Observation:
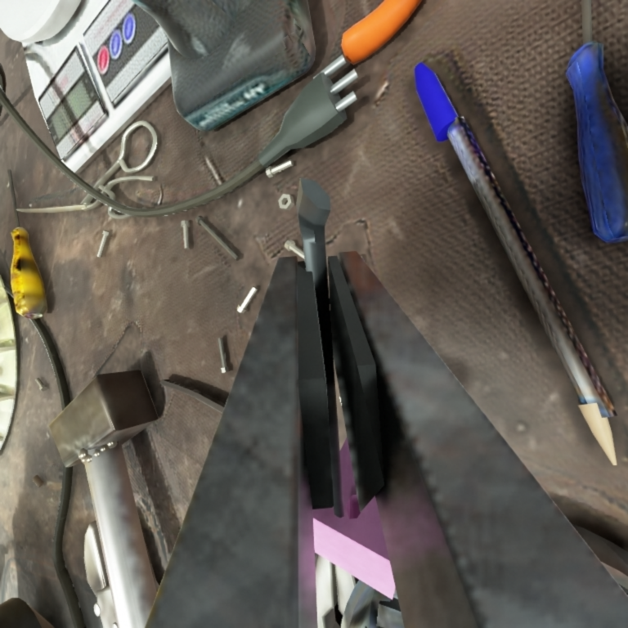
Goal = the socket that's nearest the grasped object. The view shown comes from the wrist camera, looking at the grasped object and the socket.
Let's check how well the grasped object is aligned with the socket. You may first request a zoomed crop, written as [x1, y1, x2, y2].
[220, 380, 410, 570]
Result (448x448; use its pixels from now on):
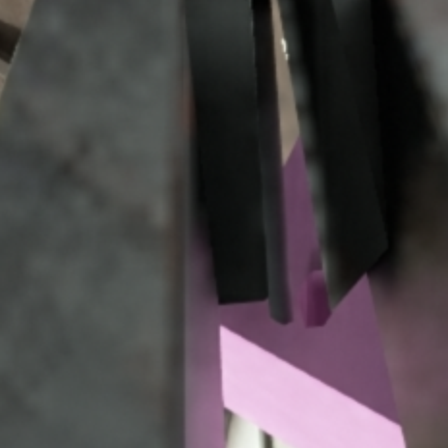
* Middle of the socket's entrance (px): [318, 296]
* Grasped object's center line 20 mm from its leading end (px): [267, 138]
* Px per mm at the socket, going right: 9.9
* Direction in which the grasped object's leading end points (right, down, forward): [0.11, 0.98, 0.19]
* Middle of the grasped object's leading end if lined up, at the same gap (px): [317, 292]
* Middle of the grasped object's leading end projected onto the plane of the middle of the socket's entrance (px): [287, 328]
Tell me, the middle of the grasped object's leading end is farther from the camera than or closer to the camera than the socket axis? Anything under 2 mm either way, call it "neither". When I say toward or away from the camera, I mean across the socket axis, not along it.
Closer
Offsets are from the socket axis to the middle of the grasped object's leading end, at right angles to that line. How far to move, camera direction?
2.9 mm away from the camera.
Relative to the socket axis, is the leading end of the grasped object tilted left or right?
Right
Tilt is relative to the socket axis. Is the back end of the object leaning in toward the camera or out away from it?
away
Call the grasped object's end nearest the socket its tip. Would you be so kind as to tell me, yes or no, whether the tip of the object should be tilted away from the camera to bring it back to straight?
Yes
